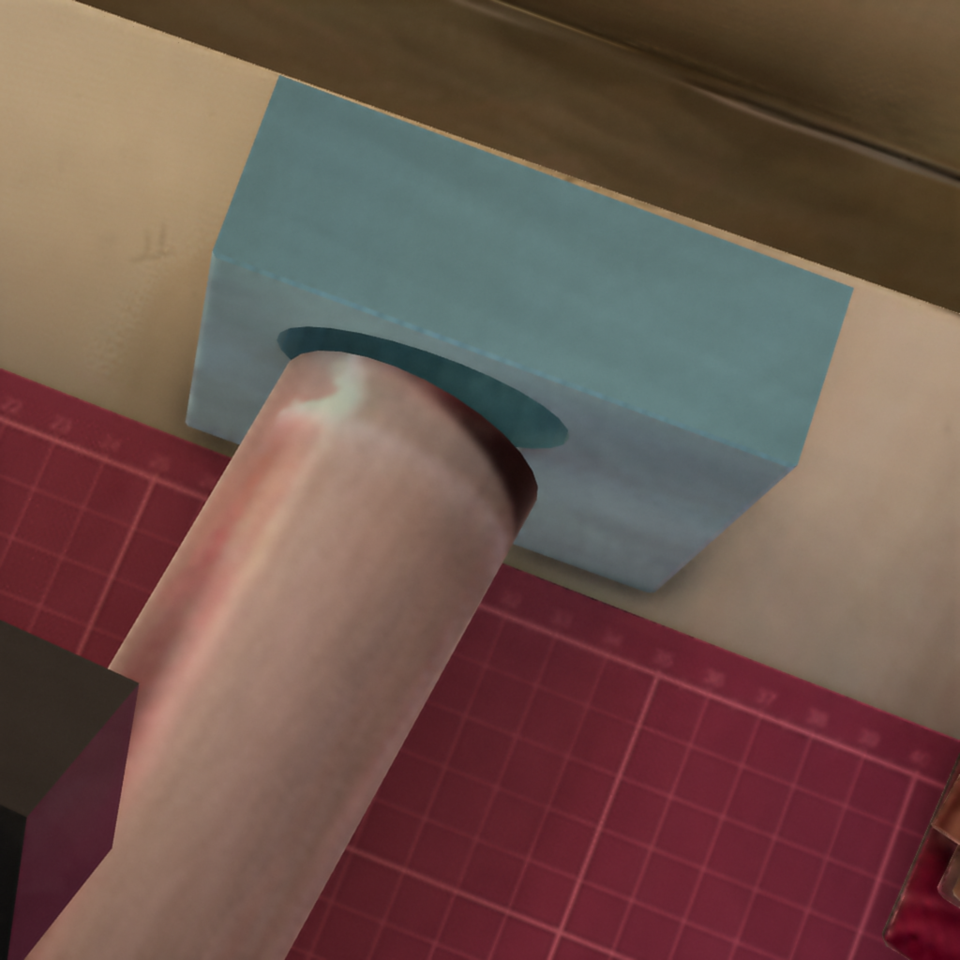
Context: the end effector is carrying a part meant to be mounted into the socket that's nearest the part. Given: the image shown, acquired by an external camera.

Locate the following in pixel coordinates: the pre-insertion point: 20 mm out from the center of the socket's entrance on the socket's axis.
[380, 506]
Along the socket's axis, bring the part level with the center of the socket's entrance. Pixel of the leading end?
[426, 389]
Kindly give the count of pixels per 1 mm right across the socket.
6.4
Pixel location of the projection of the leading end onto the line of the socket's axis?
[406, 434]
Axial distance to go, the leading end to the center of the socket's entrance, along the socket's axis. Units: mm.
7.8 mm
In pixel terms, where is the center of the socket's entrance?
[422, 389]
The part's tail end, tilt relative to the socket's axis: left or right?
left
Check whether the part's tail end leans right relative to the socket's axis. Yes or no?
no
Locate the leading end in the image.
[410, 435]
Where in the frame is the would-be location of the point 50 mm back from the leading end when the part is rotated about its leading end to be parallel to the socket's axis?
[303, 736]
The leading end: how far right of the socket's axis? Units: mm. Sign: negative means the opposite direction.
0.6
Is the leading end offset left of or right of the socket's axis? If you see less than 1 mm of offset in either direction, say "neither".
neither
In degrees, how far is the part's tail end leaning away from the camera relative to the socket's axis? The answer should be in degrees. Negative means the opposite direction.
-12
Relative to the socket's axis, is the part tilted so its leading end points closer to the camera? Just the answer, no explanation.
no
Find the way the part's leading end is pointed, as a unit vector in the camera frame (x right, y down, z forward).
[0.43, -0.79, 0.45]
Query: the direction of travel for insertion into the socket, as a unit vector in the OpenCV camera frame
[0.32, -0.92, 0.24]
